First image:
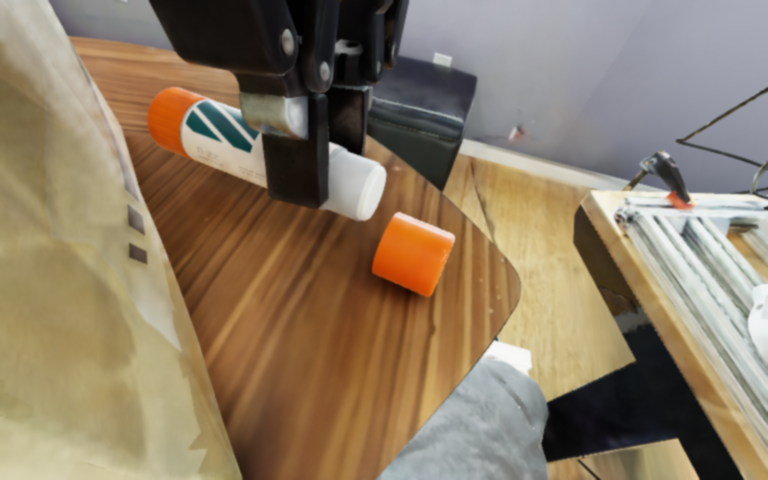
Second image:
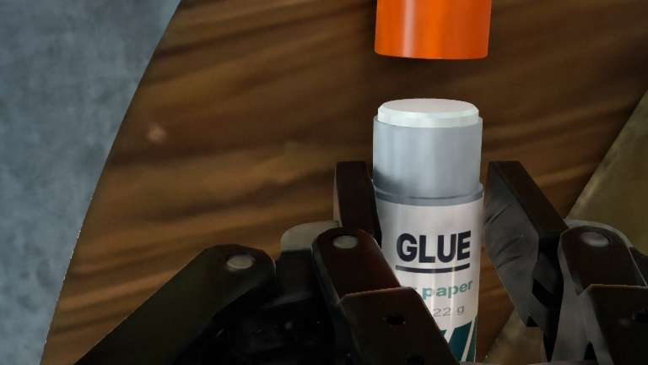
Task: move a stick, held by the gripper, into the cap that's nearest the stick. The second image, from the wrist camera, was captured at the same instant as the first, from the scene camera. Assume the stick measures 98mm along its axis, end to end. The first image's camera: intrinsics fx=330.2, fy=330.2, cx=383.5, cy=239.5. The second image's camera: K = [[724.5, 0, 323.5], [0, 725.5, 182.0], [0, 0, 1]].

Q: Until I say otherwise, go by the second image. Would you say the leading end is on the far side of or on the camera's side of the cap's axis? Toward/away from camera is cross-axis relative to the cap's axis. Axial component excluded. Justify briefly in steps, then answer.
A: The second image: leading end at x=428, y=104, cap at x=430, y=53
The first image: leading end at x=376, y=195, cap at x=386, y=242
Let g be the gap along the axis, d the offset away from the second image's camera, and s the offset to the right in the second image
s ≈ 0.2 mm
In the second image it looks 11.2 mm out along the axis: 1.0 g - 0.08 d = 11.2
In the first image it looks -16.0 mm across the axis (down is positive): 0.93 d + 0.38 s = -16.0
Solving: g = 9.8 mm, d = -17.3 mm
Answer: camera's side

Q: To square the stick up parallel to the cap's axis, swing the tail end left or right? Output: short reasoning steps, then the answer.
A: Leading end at x=428, y=104
30 mm back along its center line: x=424, y=231
If it were straight, that would be at x=419, y=231
The difference has a component of 4.6 px right
At about 4.29 px/mm, that's 4.6 / 4.29 = 1.1 mm
Its tail end leans asin(1.1 / 30) = 2° that way, so its leading end points left
Answer: left
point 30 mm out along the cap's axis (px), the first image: x=322, y=216
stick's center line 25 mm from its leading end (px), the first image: x=320, y=174
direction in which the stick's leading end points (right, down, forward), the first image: [0.92, 0.36, -0.15]
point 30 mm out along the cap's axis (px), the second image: x=422, y=173
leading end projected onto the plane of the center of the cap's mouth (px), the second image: x=430, y=60
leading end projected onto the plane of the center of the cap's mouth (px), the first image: x=399, y=204
